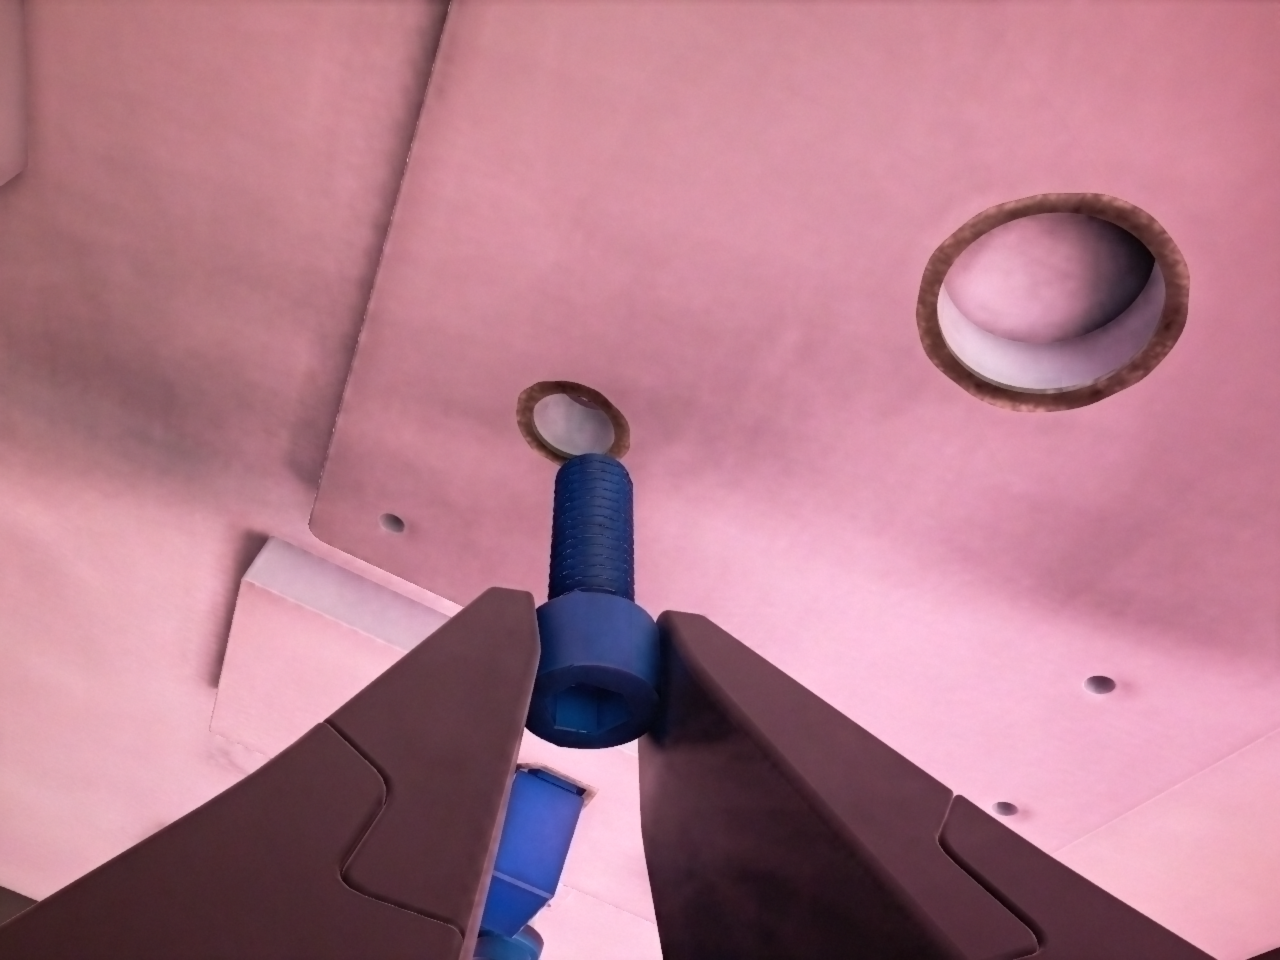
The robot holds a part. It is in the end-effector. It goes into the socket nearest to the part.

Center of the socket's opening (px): (572, 427)
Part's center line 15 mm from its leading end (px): (591, 593)
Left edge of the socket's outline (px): (532, 410)
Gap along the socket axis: 7 mm
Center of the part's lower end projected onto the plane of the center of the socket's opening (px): (612, 436)
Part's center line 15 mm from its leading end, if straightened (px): (551, 590)
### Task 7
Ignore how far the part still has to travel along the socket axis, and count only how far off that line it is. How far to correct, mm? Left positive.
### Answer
4 mm
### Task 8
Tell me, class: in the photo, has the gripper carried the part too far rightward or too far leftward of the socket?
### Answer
It has carried it too far rightward.
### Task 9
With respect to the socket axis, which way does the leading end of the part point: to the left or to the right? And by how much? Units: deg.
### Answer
14° left
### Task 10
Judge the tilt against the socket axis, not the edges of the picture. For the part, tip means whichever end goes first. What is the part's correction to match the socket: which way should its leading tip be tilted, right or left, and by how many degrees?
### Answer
Right, 14 degrees
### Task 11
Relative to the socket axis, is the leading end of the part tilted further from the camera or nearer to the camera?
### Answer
Further
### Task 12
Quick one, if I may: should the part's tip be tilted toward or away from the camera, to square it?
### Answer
Toward
